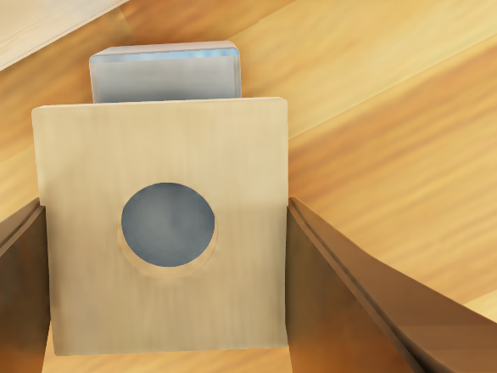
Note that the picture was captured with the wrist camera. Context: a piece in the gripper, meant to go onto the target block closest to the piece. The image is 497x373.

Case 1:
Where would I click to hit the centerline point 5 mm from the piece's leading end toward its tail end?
(166, 228)

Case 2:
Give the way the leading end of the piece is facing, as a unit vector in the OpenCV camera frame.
[-0.06, -0.24, 0.97]

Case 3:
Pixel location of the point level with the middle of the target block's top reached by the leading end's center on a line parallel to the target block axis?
(170, 201)

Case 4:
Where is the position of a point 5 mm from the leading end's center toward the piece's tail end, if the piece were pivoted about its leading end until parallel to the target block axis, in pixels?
(166, 230)

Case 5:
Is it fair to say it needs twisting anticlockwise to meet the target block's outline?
Yes

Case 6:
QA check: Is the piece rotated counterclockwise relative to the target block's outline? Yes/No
No

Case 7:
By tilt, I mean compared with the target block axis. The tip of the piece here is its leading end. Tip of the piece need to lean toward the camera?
Yes

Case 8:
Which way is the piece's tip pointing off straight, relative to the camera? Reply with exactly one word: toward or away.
away

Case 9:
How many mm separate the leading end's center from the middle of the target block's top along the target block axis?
14.9 mm

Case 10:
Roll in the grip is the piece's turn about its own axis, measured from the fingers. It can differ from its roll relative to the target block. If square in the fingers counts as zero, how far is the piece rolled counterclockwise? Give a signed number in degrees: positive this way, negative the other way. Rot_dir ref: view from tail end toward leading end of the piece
2

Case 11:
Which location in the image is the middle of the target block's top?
(174, 202)

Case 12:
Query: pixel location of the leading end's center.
(167, 222)

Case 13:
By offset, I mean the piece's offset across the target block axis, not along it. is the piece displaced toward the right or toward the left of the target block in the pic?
toward the left

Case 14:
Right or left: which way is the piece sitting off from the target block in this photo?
left

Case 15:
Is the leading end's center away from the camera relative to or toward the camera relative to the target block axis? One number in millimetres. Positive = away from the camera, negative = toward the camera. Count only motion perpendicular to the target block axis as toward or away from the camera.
-0.2
